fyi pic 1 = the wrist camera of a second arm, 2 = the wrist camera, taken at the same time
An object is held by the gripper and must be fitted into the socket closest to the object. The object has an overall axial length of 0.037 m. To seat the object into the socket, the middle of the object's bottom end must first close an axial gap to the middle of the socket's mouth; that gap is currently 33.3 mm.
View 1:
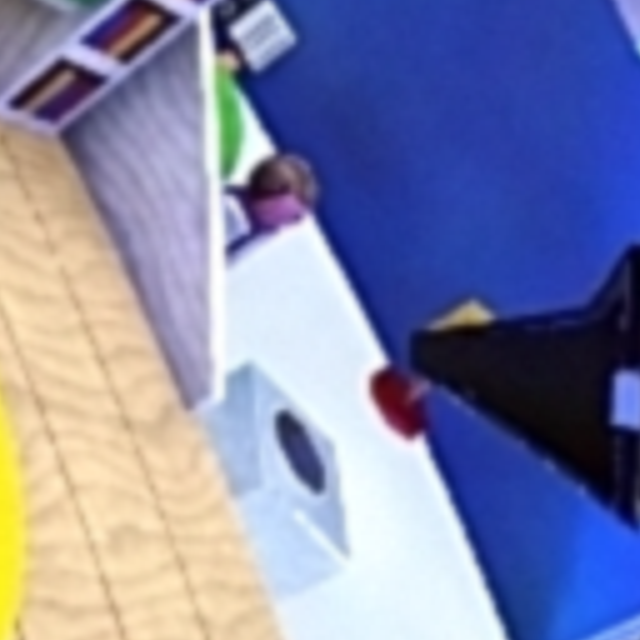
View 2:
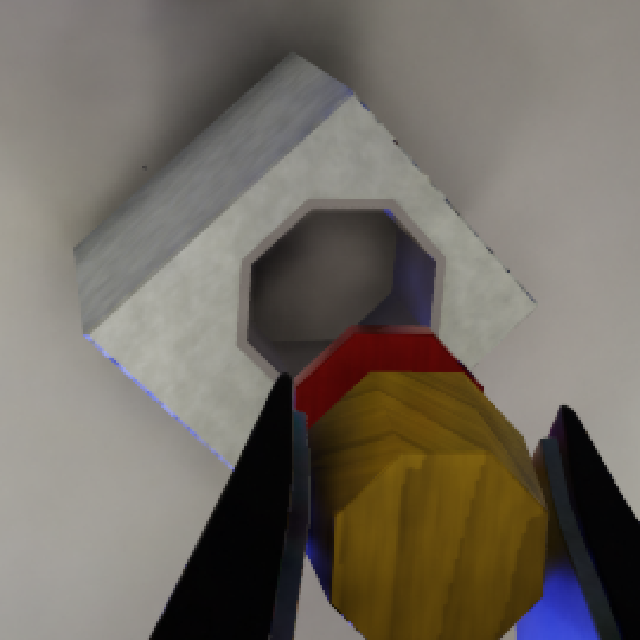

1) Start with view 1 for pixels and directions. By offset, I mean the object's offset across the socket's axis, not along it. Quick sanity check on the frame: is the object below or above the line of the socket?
Below
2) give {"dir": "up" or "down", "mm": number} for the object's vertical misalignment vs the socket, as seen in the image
{"dir": "down", "mm": 2}
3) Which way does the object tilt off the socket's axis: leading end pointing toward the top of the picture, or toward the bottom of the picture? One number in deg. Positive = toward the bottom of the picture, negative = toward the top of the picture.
7
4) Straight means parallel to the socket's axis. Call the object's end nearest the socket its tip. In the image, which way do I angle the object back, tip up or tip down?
Tip up
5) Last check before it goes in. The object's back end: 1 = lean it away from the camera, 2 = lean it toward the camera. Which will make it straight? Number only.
1
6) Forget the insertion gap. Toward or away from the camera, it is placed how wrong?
Too much toward the camera
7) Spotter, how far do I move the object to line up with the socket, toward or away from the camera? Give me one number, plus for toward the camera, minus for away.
-4 mm
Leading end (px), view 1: (394, 407)
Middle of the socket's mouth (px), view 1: (301, 451)
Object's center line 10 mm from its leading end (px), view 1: (419, 387)
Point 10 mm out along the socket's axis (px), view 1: (328, 436)
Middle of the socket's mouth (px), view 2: (343, 300)
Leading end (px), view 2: (384, 415)
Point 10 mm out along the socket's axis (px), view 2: (362, 325)
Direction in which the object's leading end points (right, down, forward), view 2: [-0.16, -0.09, 0.98]
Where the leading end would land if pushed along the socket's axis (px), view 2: (318, 315)
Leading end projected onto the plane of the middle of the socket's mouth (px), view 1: (300, 459)
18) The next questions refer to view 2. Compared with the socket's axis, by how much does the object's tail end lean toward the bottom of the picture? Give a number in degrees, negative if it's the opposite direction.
-7
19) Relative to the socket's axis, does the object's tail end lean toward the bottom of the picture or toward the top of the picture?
Up
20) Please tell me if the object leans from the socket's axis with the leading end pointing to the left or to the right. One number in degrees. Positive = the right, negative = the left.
9
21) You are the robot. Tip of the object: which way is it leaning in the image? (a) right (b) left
a
